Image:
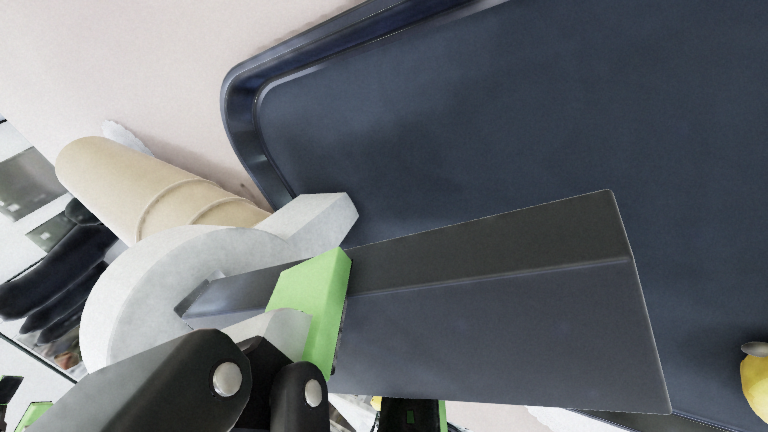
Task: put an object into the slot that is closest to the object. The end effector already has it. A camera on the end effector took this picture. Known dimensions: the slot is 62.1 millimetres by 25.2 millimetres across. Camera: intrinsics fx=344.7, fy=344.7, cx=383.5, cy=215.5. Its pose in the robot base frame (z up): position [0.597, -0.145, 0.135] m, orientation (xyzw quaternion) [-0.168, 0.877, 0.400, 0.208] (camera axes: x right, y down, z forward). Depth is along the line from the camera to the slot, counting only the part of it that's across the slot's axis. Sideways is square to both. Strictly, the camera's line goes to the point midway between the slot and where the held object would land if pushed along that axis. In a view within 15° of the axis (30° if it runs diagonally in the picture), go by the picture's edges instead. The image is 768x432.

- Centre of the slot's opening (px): (237, 331)
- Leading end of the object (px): (243, 336)
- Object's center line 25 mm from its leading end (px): (279, 334)
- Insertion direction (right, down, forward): [-0.77, -0.01, 0.64]
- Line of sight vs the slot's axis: 32 degrees
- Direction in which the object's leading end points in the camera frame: [-0.82, 0.23, 0.53]
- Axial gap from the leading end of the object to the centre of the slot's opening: 1.12 cm
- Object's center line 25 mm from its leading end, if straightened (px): (274, 351)
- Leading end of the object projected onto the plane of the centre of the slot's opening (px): (231, 331)
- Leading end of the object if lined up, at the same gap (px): (249, 336)
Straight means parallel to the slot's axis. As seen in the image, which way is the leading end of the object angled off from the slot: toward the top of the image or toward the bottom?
bottom
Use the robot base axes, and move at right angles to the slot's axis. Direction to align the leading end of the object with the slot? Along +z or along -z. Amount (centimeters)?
0.16 cm -z
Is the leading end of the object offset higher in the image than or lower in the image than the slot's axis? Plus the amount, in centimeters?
0.10 cm lower
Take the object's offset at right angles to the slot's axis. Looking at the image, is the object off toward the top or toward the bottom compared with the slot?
It's off toward the bottom of the image.
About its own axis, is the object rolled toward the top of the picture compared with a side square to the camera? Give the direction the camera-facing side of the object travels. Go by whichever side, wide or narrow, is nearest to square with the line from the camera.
Yes
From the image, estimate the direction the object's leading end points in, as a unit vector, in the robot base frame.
[0.71, 0.66, 0.24]
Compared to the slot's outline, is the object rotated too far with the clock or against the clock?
against
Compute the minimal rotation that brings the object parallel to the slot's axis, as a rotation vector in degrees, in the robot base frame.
[-8, 11, -7]
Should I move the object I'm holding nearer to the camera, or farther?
I should move it farther.
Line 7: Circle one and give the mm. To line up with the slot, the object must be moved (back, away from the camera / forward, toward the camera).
Back, away from the camera, 2.6 mm
